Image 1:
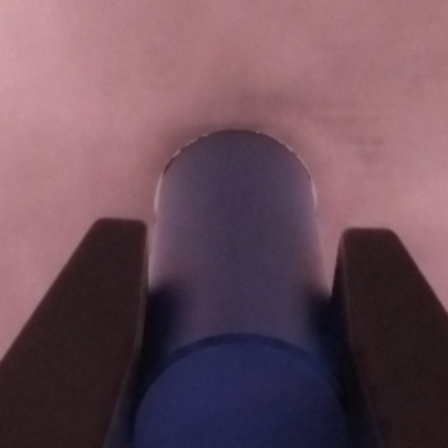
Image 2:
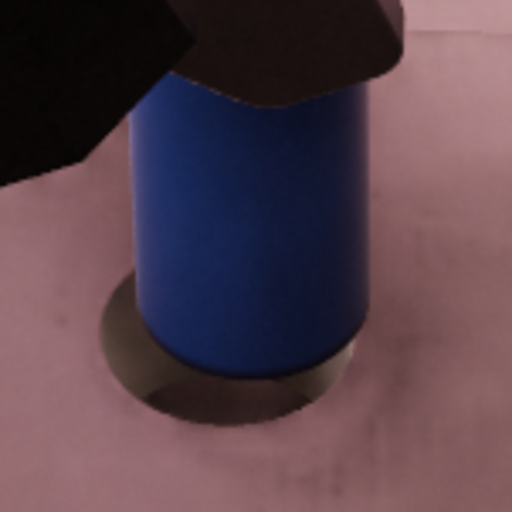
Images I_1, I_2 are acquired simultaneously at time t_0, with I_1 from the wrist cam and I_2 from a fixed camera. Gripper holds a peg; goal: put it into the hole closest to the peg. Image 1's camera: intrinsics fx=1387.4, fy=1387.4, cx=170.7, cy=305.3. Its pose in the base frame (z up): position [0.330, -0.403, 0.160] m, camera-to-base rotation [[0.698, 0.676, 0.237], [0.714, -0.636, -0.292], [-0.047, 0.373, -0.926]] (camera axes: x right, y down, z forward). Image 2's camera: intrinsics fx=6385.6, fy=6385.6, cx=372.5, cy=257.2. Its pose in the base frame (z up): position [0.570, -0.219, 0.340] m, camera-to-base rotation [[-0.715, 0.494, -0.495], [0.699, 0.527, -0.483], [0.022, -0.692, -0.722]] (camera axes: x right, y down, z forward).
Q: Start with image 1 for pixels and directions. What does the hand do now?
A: Shift the peg 2 mm away from the viewer. Then guide it straight in.
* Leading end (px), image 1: (235, 202)
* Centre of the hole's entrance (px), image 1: (235, 209)
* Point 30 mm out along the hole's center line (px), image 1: (234, 317)
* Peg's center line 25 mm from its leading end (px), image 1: (237, 298)
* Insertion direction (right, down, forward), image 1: [0.05, -0.37, 0.93]
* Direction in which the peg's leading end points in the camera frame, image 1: [0.04, -0.40, 0.92]
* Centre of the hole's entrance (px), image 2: (227, 331)
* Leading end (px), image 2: (254, 299)
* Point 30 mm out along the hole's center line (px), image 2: (229, 17)
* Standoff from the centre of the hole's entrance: 3 mm
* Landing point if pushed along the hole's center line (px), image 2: (253, 331)
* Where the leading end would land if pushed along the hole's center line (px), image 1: (236, 193)
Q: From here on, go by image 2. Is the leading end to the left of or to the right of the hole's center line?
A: Right
